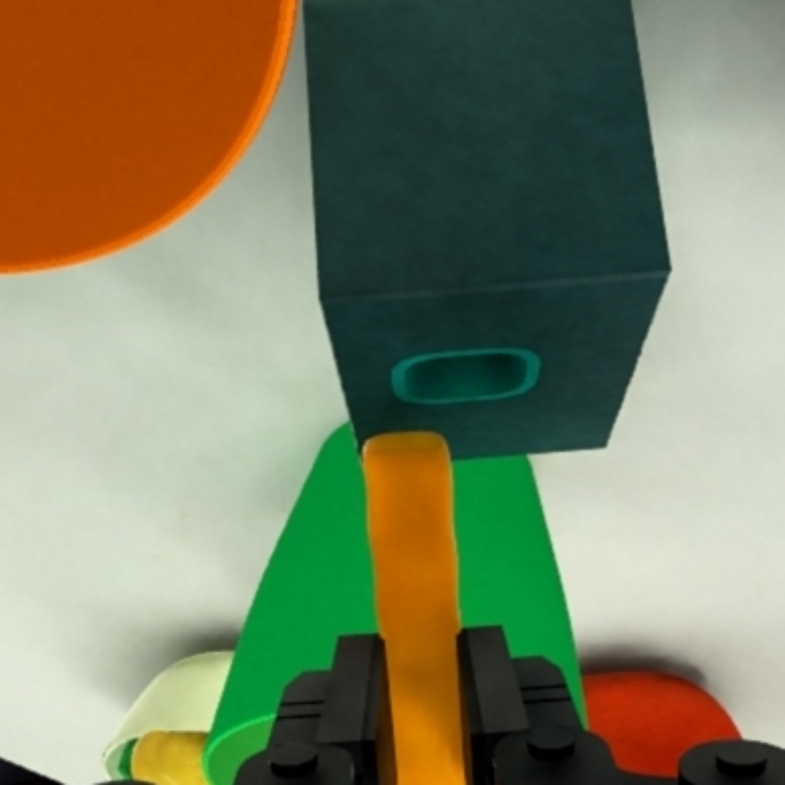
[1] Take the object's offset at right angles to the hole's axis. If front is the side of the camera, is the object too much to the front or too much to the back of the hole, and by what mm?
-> Too much to the back, 4.1 mm.
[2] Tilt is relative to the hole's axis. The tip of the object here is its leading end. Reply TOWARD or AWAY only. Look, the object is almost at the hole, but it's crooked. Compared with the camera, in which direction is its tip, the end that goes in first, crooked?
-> TOWARD
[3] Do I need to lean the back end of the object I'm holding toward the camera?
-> Yes.
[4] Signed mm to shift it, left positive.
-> -8.5 mm
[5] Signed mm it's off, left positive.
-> 8.5 mm
